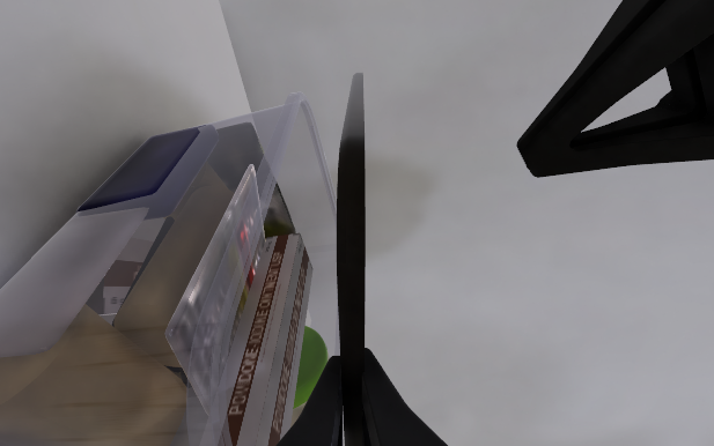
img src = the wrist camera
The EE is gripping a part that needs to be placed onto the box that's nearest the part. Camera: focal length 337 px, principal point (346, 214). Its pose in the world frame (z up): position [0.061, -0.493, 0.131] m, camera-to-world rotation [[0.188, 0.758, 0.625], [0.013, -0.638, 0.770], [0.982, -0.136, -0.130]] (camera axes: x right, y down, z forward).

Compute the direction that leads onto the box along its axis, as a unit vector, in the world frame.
[0.00, 0.00, -1.00]
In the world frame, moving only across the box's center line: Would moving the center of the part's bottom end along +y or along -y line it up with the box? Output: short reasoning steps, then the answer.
Move down in the image ≈ 20.7 mm, along [0.71, -0.70, 0.00]
Move farther from the camera ≈ -11.7 mm, along [0.70, 0.71, 0.00]
y: 20.7 × -0.7 + -11.7 × 0.71 = -22.8 mm
Final answer: -y
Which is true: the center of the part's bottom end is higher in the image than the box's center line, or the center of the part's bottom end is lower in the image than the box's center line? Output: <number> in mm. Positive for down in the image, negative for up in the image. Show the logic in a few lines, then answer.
Leading end at (351, 226), box at (319, 272)
Gap along the axis ≈ 16.3 mm
Pushed straight on, it lands at (320, 230)
Its miss has a component of 41.8 px up in the image
Scale that way ≈ 2.02 px/mm
Offset = 41.8 / 2.02 = 20.7 mm
Final answer: -20.7
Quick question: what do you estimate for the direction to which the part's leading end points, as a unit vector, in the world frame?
[-0.16, 0.02, -0.99]
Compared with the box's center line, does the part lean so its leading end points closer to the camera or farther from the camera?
closer
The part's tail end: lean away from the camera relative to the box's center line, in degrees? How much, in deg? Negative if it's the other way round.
5
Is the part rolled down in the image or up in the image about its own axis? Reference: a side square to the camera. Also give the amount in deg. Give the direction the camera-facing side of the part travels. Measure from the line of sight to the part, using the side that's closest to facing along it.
down, 31°
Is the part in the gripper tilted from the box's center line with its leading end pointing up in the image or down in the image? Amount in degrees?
up, 7°
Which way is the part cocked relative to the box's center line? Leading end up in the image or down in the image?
up
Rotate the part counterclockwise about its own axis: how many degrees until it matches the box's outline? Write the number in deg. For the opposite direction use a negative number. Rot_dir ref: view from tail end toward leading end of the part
11
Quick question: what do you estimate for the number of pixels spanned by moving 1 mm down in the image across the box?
2.1
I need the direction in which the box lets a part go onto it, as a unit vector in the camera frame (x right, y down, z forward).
[-0.98, 0.14, 0.13]
